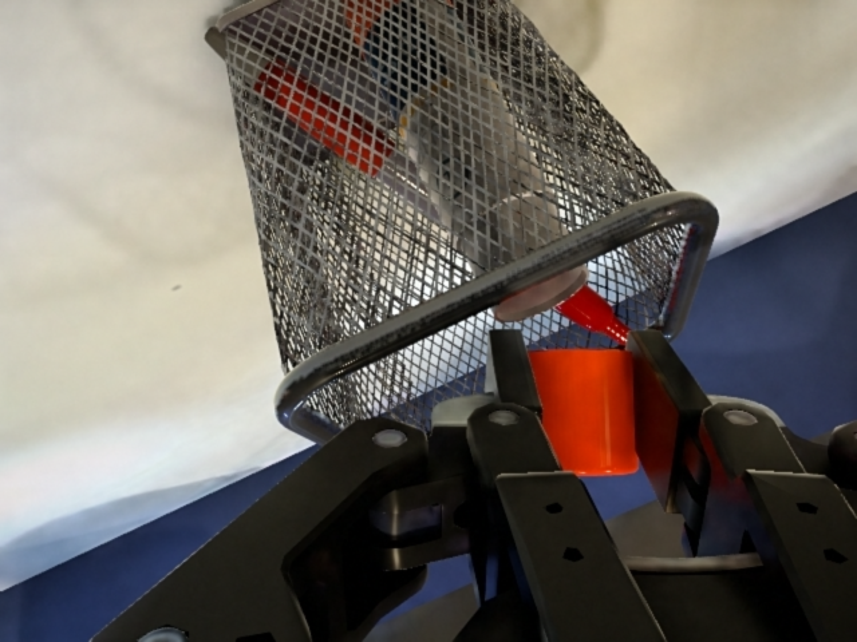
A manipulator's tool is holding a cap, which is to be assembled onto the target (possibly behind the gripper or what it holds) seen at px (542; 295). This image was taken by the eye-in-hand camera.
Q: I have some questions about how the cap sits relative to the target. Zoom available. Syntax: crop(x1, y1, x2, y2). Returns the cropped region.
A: crop(390, 220, 690, 520)
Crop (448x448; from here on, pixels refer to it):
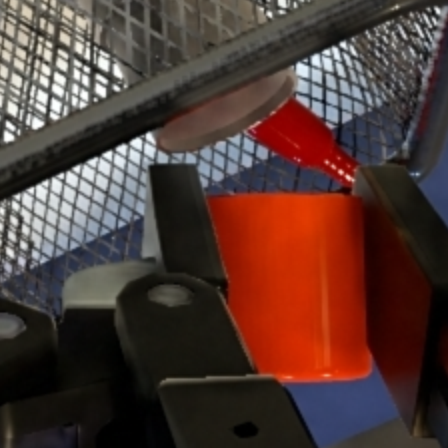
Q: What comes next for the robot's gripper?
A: Swing the cap's rear end 25° to the right and 10° toward the viewer, pivoting on its leading end. Then push it straight on.
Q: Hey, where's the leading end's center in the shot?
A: (270, 200)
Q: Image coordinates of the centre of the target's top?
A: (227, 114)
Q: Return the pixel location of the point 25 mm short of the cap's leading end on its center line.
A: (275, 373)
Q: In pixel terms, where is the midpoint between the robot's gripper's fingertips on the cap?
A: (268, 229)
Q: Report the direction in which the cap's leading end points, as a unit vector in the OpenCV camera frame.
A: [0.00, -0.99, 0.13]
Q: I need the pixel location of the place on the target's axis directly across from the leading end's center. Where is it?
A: (272, 200)
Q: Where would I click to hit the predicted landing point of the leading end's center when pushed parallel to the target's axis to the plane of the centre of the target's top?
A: (226, 114)
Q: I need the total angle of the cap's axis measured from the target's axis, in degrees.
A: 27°
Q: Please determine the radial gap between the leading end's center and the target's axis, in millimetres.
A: 0 mm
